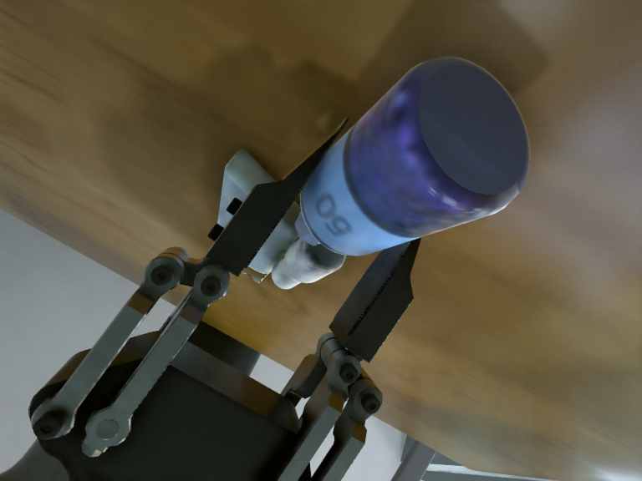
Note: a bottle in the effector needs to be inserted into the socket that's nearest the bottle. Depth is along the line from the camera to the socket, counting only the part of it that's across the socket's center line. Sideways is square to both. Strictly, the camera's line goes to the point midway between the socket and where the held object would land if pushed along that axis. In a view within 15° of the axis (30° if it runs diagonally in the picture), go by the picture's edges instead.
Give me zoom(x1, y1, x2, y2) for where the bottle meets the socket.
zoom(200, 110, 410, 320)
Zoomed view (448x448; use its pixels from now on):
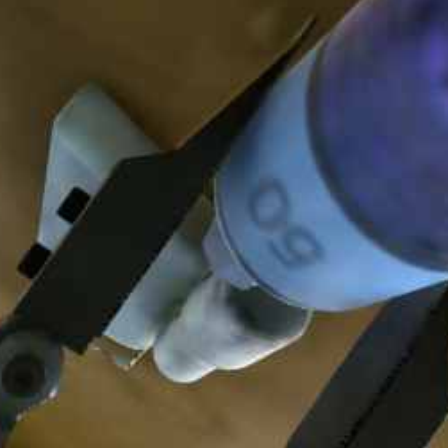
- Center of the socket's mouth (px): (271, 294)
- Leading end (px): (242, 248)
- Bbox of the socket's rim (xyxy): [232, 253, 309, 336]
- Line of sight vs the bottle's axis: 26 degrees
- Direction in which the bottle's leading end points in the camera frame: [-0.39, 0.19, 0.90]
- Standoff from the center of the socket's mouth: 5 mm
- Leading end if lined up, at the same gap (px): (283, 286)
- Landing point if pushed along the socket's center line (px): (231, 257)
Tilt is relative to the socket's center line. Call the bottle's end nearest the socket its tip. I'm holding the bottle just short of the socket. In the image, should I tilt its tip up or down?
Down
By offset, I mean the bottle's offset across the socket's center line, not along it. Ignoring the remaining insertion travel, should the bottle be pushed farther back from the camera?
Yes.
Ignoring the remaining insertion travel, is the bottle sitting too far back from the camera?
No.
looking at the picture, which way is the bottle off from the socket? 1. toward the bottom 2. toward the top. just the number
2
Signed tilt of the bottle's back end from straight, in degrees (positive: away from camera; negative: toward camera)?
-10°
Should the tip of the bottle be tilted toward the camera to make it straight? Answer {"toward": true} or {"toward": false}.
{"toward": true}
